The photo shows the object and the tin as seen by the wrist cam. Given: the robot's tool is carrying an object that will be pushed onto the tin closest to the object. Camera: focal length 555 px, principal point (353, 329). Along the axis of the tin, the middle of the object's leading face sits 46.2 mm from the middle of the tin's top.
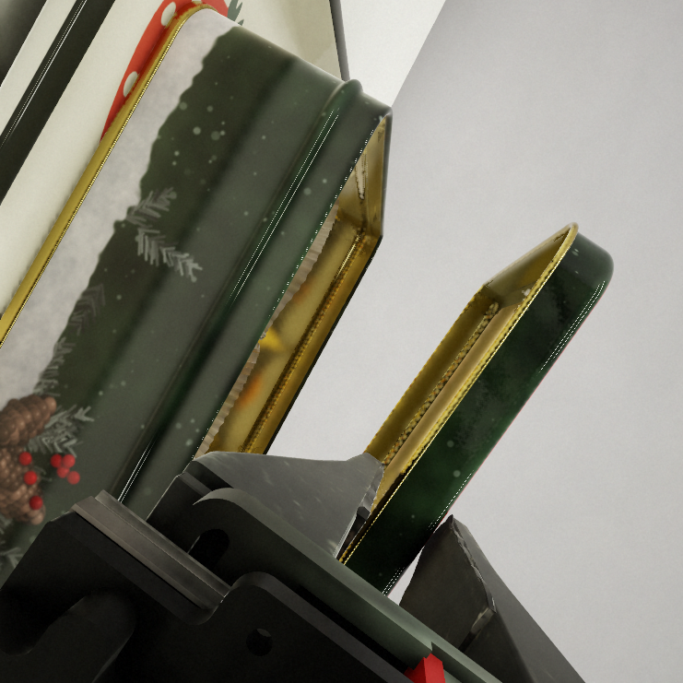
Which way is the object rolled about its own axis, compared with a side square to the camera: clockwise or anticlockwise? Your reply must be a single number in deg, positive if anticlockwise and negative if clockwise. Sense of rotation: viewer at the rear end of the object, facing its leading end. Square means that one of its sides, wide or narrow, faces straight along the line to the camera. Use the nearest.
8.6
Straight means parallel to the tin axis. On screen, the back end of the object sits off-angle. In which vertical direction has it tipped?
Down
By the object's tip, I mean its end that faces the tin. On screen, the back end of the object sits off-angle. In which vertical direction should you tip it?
Up
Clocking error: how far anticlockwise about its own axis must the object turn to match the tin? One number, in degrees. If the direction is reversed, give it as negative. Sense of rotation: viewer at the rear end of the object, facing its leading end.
-2.3
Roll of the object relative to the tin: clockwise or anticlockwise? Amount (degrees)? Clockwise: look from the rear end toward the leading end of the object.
2.3° anticlockwise
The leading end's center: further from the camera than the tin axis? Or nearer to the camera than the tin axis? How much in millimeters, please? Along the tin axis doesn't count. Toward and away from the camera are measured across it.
Hard to tell from this view: probably between 0.0 mm and 14.0 mm further. I'd look again from closer, or from another side.
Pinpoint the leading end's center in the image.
(386, 439)
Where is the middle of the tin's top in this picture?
(283, 383)
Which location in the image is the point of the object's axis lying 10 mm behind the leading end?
(407, 454)
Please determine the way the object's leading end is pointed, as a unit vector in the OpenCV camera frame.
[-0.81, -0.57, 0.08]
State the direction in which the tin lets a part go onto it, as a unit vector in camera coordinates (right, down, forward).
[-0.88, -0.47, 0.06]
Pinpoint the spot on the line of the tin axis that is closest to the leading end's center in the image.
(388, 441)
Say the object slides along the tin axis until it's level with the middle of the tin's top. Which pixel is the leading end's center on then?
(286, 384)
